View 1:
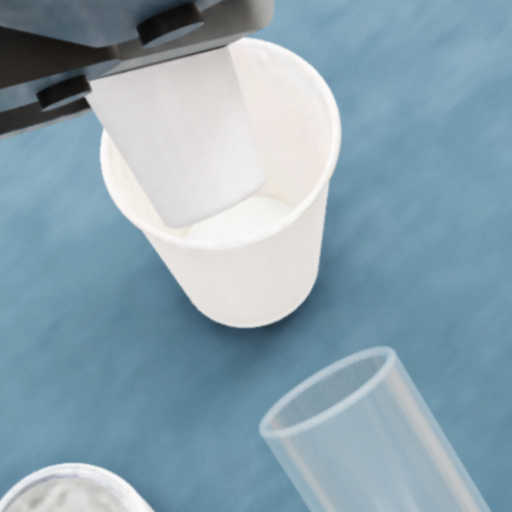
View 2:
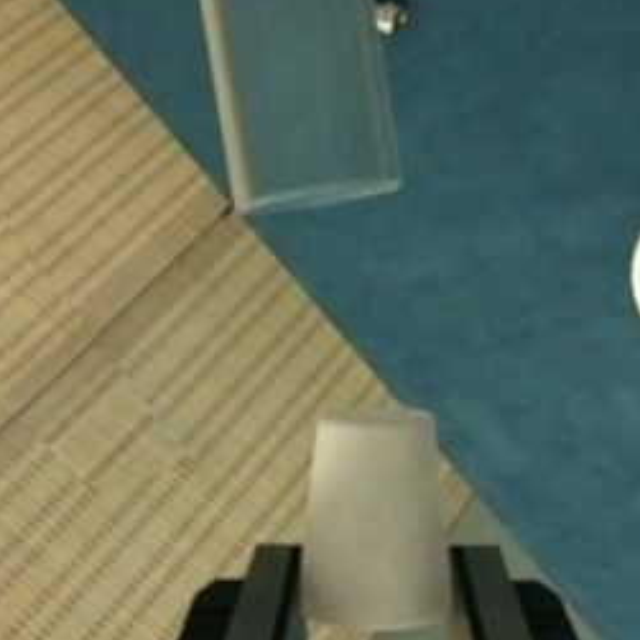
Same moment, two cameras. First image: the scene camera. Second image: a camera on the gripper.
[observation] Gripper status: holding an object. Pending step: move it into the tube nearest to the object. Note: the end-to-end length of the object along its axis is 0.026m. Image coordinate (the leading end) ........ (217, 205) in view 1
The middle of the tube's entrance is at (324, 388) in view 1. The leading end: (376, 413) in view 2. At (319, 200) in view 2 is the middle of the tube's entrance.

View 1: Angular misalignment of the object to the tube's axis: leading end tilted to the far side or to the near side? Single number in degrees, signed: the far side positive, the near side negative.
+6

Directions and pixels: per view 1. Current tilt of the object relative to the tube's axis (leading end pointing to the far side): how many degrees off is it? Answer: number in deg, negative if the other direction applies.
+6

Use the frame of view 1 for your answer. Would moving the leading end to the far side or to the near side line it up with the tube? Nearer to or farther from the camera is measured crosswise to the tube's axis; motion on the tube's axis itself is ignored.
near side

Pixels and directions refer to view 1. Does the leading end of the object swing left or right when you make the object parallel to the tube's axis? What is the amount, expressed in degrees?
8° right

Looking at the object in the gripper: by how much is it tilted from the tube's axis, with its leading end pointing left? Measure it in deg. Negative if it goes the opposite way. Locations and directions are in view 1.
+8

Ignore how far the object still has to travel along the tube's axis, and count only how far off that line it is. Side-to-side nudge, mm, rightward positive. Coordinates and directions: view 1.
-1 mm
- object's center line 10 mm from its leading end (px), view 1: (186, 136)
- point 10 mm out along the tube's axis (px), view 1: (285, 326)
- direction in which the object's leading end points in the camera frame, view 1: [0.42, 0.85, 0.30]
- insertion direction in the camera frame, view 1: [0.54, 0.82, 0.19]
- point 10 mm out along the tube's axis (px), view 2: (332, 280)
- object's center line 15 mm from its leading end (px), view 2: (375, 525)
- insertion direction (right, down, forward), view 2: [-0.16, -0.98, -0.10]
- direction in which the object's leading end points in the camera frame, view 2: [0.01, -1.00, -0.10]
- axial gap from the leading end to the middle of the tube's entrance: 28 mm
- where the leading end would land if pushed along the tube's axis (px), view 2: (342, 199)
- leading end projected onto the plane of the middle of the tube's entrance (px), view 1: (324, 376)
